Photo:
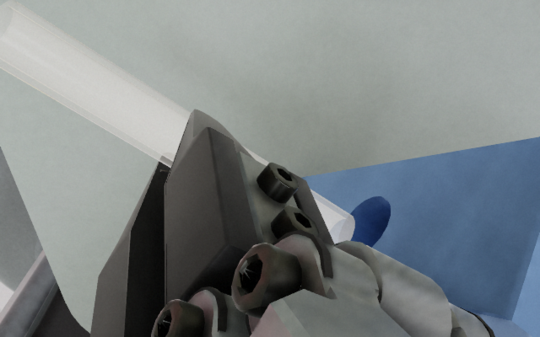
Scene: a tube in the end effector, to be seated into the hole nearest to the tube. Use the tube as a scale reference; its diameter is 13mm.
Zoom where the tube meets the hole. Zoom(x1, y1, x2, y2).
zoom(260, 160, 420, 320)
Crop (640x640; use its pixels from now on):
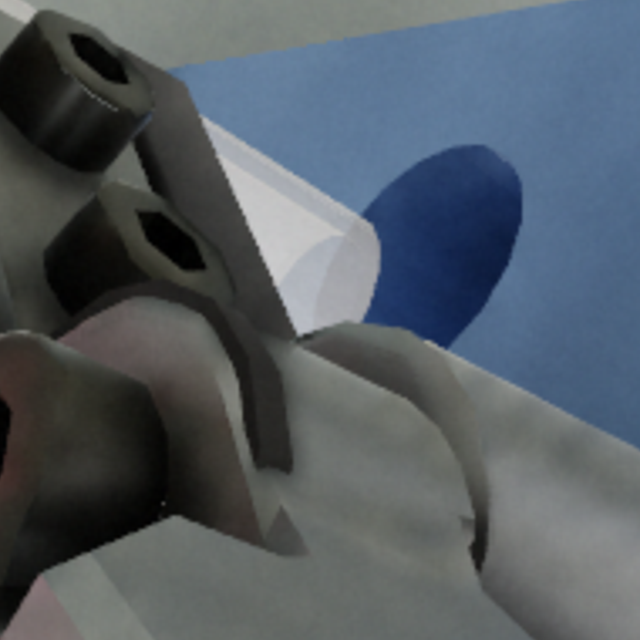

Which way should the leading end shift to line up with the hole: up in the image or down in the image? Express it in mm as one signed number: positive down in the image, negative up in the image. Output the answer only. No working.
-5.9

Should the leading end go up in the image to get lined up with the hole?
Yes

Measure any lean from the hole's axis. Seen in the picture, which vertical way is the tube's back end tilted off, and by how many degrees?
Down, 4°

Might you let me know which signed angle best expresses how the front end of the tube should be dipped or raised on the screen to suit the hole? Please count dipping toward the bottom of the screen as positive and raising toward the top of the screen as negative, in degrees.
+4°

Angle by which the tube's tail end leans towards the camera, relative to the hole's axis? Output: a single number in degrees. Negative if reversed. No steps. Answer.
-1

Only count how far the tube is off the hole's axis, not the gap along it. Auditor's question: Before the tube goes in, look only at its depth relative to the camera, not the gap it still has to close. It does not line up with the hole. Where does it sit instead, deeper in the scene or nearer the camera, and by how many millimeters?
Deeper in the scene, 3.5 mm

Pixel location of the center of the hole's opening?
(412, 263)

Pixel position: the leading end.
(310, 304)

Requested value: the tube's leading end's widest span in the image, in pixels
200

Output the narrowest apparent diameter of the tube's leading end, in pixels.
100

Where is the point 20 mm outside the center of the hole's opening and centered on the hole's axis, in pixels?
(175, 86)

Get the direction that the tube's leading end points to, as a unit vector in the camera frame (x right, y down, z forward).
[0.81, 0.51, 0.30]

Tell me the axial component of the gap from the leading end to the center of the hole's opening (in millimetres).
2.1

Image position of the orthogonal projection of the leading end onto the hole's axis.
(389, 245)
